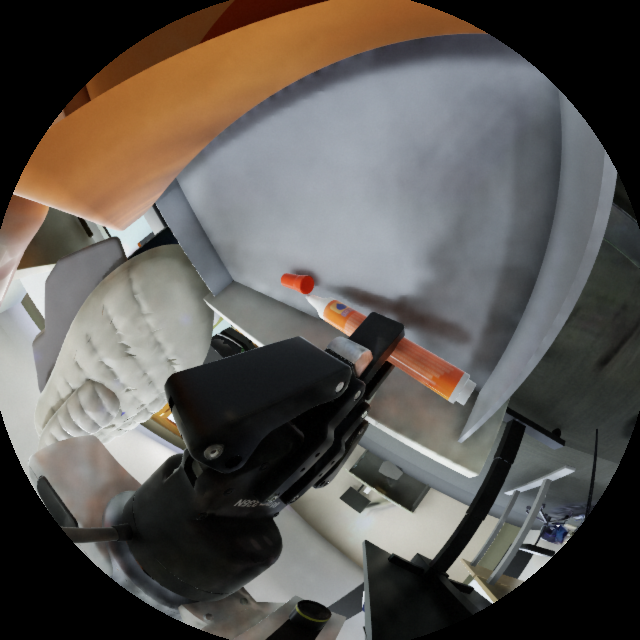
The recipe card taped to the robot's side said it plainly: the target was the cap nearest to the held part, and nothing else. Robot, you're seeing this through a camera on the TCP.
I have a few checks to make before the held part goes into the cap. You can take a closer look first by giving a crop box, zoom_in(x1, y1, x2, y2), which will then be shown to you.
zoom_in(260, 250, 360, 350)
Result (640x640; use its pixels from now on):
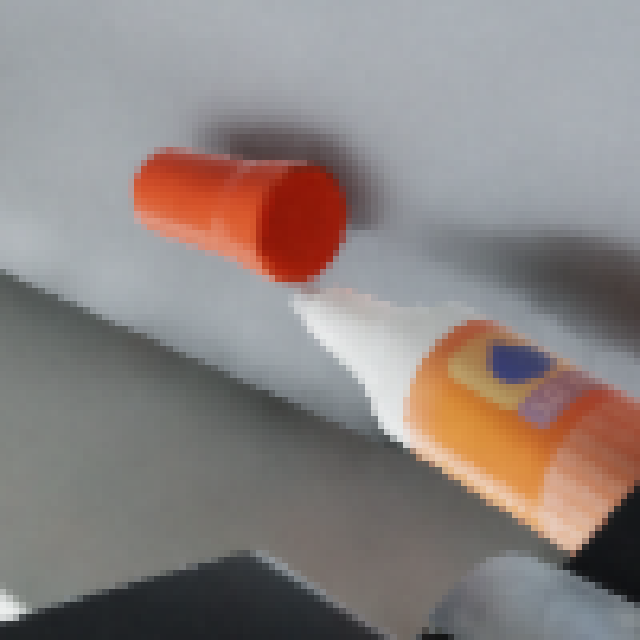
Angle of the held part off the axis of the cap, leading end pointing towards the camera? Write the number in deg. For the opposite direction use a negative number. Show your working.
If it were straight, the held part would be seen about 44° from end-on
It's seen about 43° from end-on
Its back end leans 44 - 43 = 1° towards the camera, so its leading end points away from the camera
Answer: -1
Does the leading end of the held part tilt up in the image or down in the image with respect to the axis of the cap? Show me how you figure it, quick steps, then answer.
Leading end at (300, 295)
30 mm back along its center line: (471, 396)
If it were straight, that would be at (490, 355)
The difference has a component of 44.1 px down in the image
At about 9.63 px/mm, that's 44.1 / 9.63 = 4.6 mm
Its back end leans asin(4.6 / 30) = 9° that way, so its leading end points up in the image
Answer: up
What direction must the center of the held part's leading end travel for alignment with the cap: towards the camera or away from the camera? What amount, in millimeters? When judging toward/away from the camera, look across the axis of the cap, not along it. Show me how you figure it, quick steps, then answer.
Leading end at (300, 295), cap at (302, 224)
Gap along the axis ≈ 0.9 mm
Pushed straight in, it lands at (294, 294)
Its miss has a component of 12.1 px away from the camera
Scale that way ≈ 6.21 px/mm
Offset = 12.1 / 6.21 = 1.9 mm
Answer: towards, 1.9 mm
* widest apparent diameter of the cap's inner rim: 109 px
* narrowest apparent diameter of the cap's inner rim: 79 px
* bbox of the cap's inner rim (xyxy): [260, 171, 342, 277]
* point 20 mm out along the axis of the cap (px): (424, 256)
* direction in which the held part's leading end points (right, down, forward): [-0.63, -0.42, 0.65]
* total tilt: 9 deg
